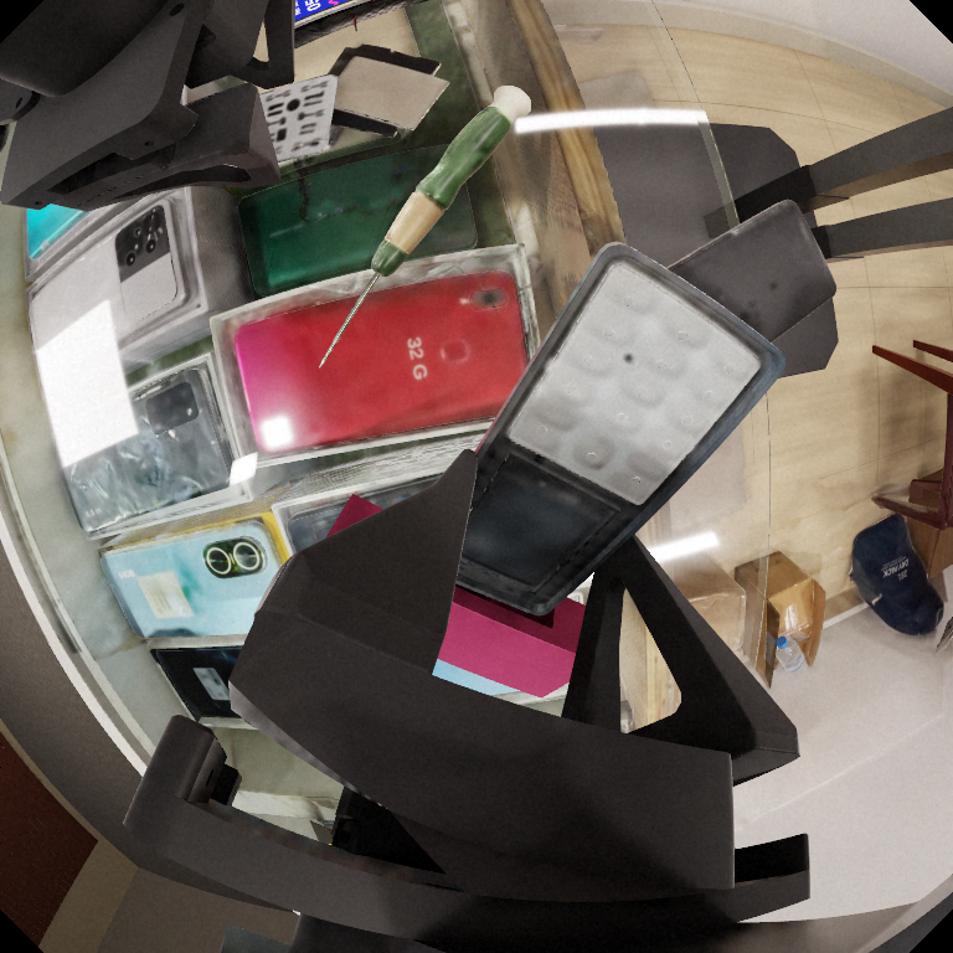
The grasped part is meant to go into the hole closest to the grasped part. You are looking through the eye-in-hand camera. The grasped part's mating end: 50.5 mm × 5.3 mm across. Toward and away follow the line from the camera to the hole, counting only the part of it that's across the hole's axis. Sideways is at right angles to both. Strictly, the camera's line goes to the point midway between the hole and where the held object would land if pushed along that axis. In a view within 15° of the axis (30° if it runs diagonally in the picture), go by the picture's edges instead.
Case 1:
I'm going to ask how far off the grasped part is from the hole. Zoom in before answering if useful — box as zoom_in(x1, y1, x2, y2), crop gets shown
zoom_in(260, 210, 810, 760)
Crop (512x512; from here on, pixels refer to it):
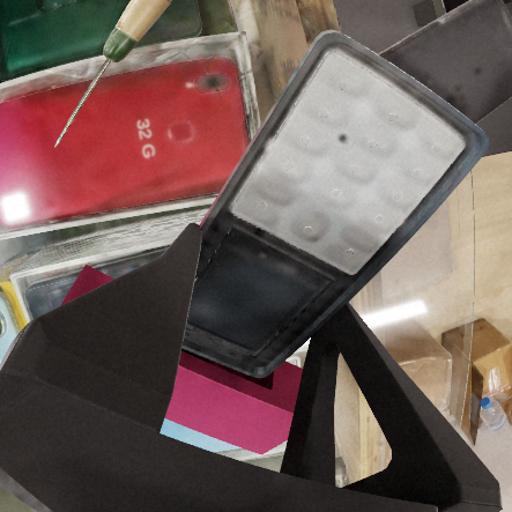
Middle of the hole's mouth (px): [210, 351]
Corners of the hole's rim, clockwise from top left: [146, 309], [274, 369], [272, 390], [138, 330]
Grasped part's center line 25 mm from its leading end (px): [236, 313]
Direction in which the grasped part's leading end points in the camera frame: [-0.42, 0.67, 0.61]
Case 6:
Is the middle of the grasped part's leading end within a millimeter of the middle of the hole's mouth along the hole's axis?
Yes
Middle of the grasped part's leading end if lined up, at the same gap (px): [211, 351]
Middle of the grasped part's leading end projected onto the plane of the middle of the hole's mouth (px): [202, 352]
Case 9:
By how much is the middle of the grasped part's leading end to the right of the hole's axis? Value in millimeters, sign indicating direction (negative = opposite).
-2.0
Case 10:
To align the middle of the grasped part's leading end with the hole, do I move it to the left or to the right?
Right
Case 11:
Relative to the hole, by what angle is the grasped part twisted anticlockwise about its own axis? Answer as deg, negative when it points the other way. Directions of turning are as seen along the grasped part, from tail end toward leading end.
1
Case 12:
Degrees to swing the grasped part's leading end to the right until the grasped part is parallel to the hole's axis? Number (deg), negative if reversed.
-1
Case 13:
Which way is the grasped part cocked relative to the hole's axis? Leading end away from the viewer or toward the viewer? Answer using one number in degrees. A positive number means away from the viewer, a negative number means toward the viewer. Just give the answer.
1
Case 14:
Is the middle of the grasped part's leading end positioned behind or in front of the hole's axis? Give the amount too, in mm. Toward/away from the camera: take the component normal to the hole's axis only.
3.0 mm in front
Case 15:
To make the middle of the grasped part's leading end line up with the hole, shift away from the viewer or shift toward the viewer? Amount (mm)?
3.0 mm away
